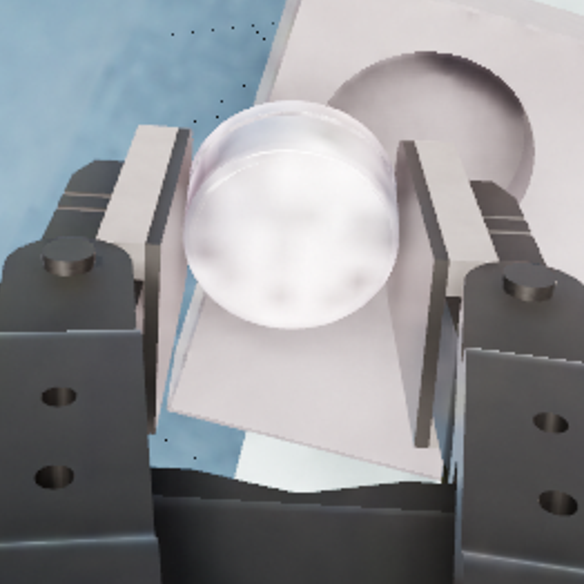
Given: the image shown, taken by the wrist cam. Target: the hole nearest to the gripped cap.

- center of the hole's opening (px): x=422, y=158
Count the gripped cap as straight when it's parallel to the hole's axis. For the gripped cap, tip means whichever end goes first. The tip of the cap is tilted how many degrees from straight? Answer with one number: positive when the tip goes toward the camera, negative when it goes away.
+5°
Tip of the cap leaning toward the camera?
Yes
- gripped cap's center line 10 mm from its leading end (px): x=291, y=234
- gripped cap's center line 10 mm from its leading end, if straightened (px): x=292, y=227
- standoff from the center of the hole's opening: 4 mm
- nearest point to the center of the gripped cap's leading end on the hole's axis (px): x=425, y=171
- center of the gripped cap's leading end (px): x=291, y=194
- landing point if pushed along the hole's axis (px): x=291, y=181
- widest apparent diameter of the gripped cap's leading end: 210 px
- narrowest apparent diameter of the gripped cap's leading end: 181 px
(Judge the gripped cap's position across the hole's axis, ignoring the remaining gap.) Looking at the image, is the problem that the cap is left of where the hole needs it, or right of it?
It's left of it.
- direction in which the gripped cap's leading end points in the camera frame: [0.02, -0.42, 0.91]
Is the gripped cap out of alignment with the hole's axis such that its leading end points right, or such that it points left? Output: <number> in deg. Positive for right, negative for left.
2
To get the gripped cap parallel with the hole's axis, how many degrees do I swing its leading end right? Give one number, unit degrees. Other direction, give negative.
-2
